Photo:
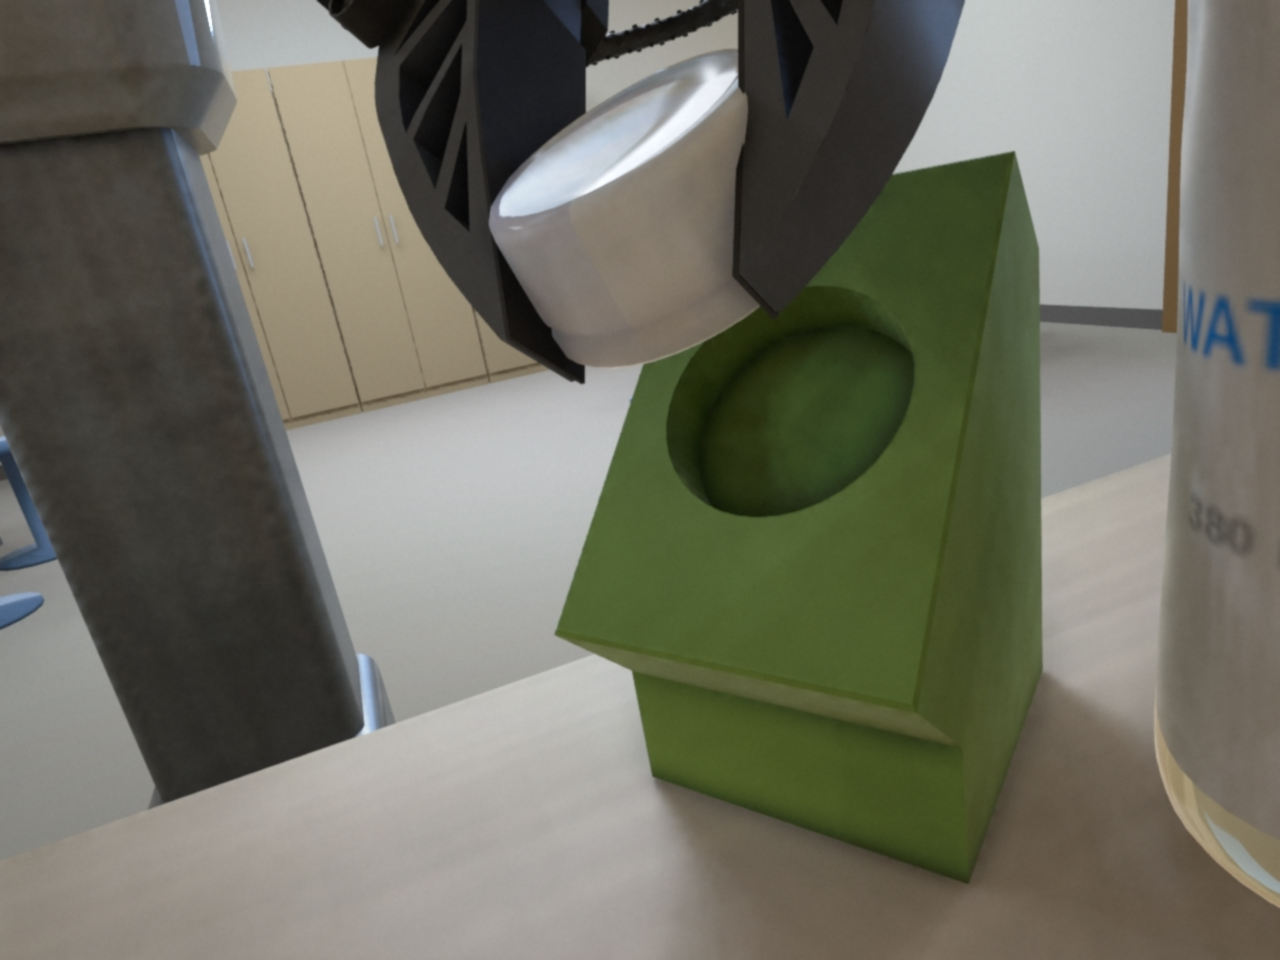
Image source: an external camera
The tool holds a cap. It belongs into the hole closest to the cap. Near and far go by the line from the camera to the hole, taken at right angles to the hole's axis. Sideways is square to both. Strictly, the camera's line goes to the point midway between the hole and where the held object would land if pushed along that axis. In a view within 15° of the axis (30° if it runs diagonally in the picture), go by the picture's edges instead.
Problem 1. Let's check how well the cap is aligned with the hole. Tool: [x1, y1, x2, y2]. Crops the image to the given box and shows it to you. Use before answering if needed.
[550, 30, 1110, 590]
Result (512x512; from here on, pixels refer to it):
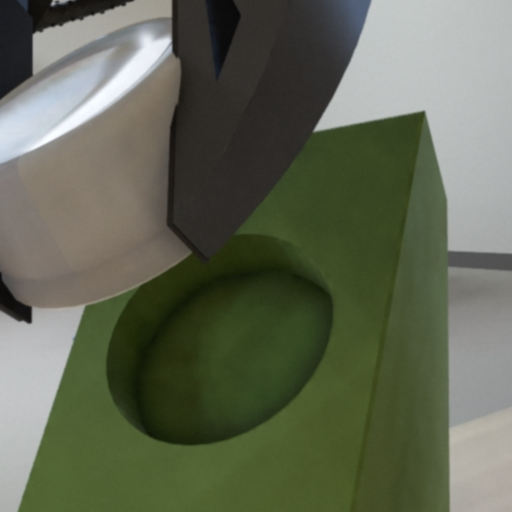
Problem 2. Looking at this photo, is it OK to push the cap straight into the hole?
Not yet. Tilt the cap's back end 9 degrees left and 15 degrees towards the camera, pivoting on its leading end. Then guide it straight in.
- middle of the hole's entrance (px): (210, 334)
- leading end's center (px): (125, 220)
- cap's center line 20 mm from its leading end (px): (59, 99)
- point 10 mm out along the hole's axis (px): (187, 305)
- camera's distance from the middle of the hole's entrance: 13.7 cm
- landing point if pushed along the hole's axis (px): (212, 331)
